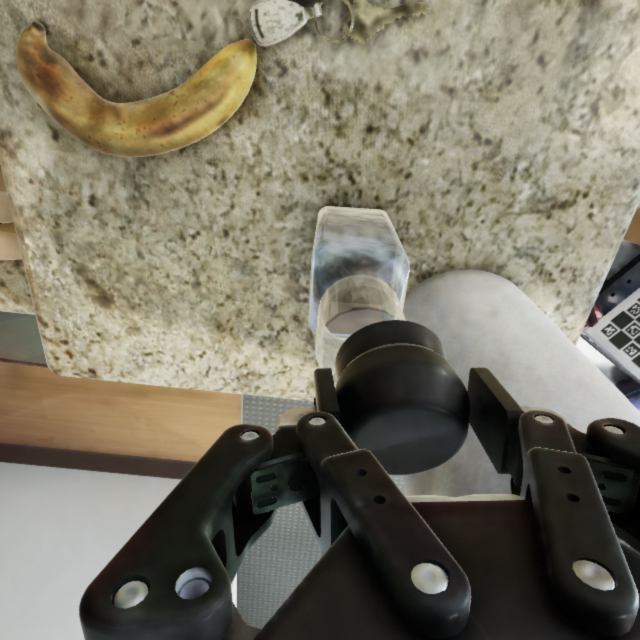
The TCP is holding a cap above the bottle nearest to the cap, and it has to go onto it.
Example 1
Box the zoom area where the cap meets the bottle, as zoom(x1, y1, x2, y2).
zoom(270, 260, 550, 540)
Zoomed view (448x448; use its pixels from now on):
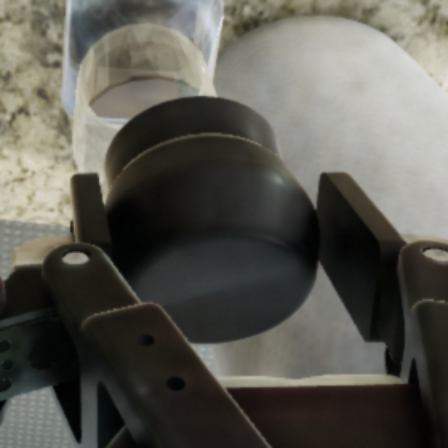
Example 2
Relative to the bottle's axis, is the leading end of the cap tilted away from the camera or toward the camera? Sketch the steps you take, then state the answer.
Leading end at x=191, y=163
30 mm back along its center line: x=209, y=250
If it were straight, that would be at x=205, y=233
The difference has a component of 19.2 px away from the camera
At about 3.31 px/mm, that's 19.2 / 3.31 = 5.8 mm
Its tail end leans asin(5.8 / 30) = 11° that way, so its leading end points toward the camera
Answer: Toward
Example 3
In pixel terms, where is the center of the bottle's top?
x=150, y=147
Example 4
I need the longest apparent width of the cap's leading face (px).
175
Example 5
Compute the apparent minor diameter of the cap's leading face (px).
124
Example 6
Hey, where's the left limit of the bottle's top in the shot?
x=75, y=159
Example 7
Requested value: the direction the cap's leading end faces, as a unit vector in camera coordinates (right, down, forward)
[-0.02, -0.62, 0.79]
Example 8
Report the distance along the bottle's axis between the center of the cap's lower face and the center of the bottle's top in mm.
6.3 mm
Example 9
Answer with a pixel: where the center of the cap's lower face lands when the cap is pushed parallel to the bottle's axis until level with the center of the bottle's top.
x=188, y=151
